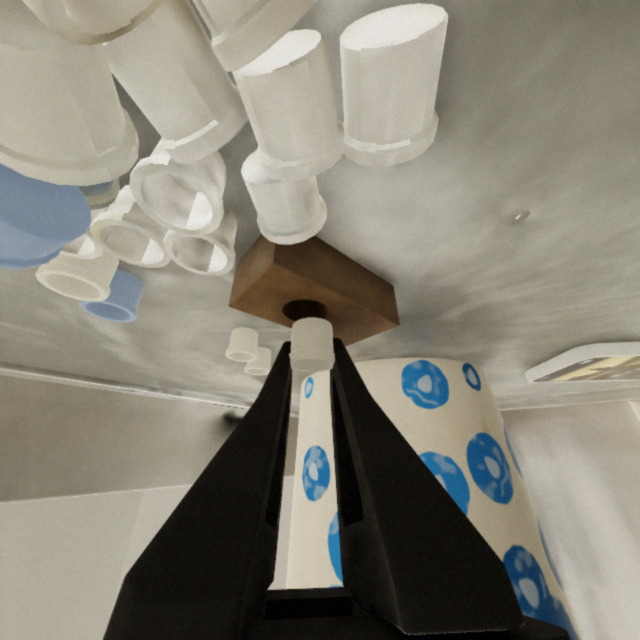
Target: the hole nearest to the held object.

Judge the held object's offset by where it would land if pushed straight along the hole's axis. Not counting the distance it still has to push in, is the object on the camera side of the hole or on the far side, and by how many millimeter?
On the far side, 8.9 mm.
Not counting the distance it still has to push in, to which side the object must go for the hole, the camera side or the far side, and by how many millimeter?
To the camera side, 8.9 mm.
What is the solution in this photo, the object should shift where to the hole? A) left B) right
A
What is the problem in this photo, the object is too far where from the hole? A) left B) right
B
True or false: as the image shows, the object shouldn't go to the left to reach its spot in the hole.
False
